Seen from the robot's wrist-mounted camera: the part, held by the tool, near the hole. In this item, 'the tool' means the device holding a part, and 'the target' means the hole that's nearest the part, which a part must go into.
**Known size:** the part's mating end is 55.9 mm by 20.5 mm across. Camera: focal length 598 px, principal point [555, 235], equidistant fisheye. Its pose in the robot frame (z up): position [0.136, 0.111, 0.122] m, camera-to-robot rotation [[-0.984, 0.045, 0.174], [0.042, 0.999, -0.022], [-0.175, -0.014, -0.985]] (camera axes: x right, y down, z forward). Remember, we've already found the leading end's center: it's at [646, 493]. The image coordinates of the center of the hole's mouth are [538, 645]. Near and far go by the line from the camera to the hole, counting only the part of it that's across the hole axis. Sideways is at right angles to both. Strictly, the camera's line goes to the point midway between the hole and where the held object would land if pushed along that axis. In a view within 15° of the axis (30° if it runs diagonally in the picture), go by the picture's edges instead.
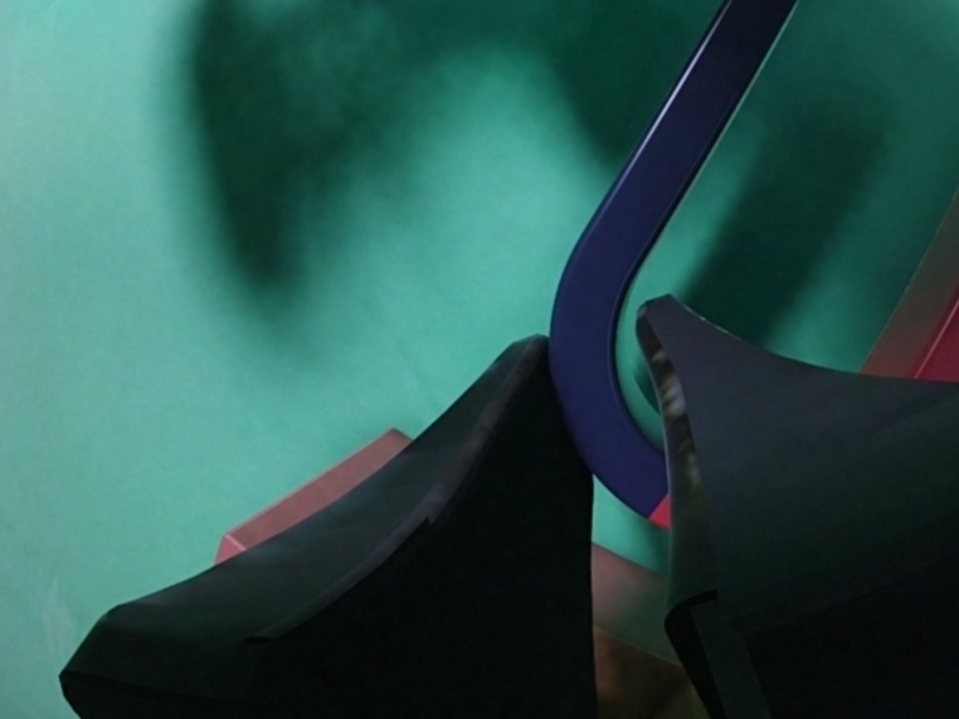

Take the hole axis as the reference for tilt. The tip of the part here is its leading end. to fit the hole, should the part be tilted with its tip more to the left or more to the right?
right
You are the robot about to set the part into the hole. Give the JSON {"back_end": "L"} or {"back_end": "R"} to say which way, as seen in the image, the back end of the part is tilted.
{"back_end": "R"}
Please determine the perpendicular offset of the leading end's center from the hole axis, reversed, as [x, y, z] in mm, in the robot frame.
[1.7, -1.0, 8.5]
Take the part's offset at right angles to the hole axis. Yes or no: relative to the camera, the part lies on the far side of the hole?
Yes
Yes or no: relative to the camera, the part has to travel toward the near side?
Yes
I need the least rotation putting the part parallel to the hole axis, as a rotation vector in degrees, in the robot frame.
[0, 0, 4]
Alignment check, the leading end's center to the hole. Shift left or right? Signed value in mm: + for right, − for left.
-0.3
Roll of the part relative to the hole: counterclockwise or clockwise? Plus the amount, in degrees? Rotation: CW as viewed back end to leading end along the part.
clockwise, 1 degree
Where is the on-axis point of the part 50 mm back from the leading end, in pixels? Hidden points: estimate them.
[827, 217]
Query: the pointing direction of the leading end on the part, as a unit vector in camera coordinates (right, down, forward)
[-0.52, 0.85, 0.07]
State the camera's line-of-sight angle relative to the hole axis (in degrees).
51 degrees
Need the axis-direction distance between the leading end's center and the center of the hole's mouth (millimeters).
29.8 mm
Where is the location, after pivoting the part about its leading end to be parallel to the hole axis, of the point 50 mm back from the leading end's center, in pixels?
[806, 204]
